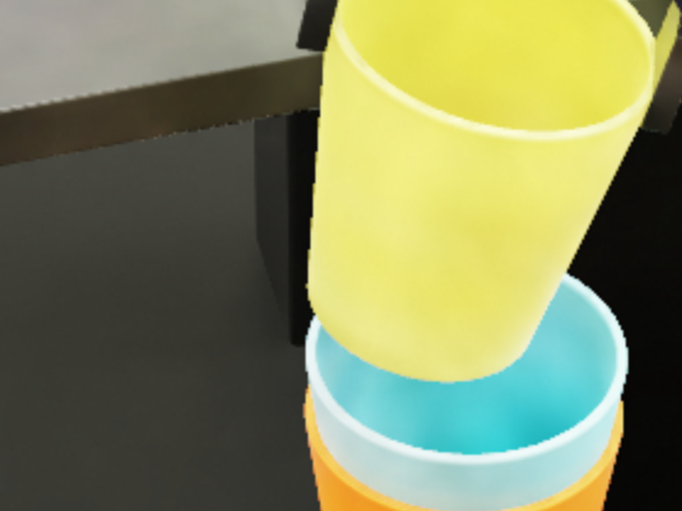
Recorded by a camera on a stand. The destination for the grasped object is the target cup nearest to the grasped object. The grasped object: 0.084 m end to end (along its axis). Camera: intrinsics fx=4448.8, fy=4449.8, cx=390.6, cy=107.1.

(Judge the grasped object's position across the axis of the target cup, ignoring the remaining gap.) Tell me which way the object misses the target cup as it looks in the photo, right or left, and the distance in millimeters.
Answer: Left, 11.8 millimeters
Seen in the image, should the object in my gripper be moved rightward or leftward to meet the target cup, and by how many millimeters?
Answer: Rightward, 11.8 mm
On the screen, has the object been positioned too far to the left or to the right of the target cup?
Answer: It has been positioned too far to the left.
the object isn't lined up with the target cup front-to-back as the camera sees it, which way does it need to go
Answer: back, away from the camera
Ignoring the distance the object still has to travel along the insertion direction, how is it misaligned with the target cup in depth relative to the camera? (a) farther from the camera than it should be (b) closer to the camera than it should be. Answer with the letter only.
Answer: b
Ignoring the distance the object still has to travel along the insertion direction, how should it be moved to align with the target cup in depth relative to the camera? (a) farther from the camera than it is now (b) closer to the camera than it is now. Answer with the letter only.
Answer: a
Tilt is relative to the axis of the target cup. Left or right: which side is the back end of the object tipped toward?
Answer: Right
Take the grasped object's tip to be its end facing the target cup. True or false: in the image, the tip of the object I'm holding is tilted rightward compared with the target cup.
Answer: False
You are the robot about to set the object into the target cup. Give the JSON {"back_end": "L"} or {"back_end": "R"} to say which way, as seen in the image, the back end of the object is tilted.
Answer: {"back_end": "R"}
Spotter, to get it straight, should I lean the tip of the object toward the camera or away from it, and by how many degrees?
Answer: Away from the camera, 2.6°
